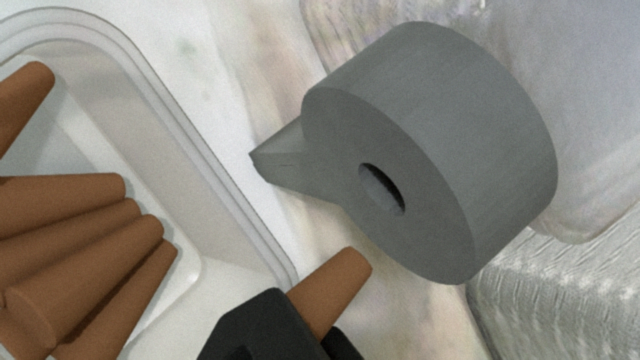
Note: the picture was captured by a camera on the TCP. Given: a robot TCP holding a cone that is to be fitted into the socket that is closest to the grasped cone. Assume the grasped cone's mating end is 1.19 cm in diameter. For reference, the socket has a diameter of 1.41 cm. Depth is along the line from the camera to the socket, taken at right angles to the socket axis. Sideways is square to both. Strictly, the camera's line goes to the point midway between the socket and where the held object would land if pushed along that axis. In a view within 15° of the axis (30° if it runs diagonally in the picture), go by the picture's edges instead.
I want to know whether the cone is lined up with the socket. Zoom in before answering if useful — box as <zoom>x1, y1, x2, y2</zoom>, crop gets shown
<zoom>260, 60, 560, 360</zoom>
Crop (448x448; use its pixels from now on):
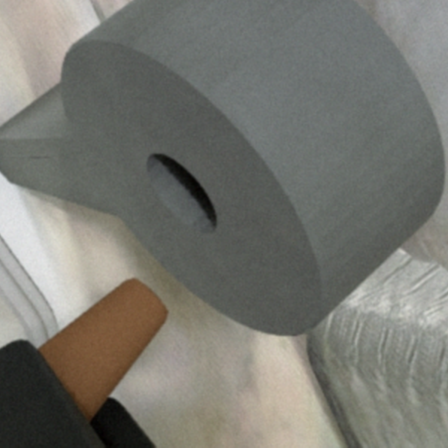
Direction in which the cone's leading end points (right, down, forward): [0.71, -0.69, 0.16]
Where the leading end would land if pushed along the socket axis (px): x=222, y=232
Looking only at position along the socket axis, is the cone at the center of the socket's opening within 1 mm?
No
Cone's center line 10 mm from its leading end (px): x=101, y=345
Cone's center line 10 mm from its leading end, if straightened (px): x=99, y=340
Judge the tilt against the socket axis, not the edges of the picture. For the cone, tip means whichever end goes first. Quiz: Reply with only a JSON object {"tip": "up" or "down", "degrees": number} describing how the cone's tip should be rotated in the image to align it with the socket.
{"tip": "down", "degrees": 4.7}
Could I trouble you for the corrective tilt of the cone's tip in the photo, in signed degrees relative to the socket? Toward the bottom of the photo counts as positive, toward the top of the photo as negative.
+4.7°
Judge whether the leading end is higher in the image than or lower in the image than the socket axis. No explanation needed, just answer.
Lower
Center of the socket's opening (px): x=181, y=193
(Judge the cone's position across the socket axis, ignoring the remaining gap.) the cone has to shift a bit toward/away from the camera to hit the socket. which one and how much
away, 2.2 mm
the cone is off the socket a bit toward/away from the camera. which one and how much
toward, 2.2 mm
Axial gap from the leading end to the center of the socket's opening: 13.9 mm
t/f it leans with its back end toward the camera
false
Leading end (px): x=152, y=293
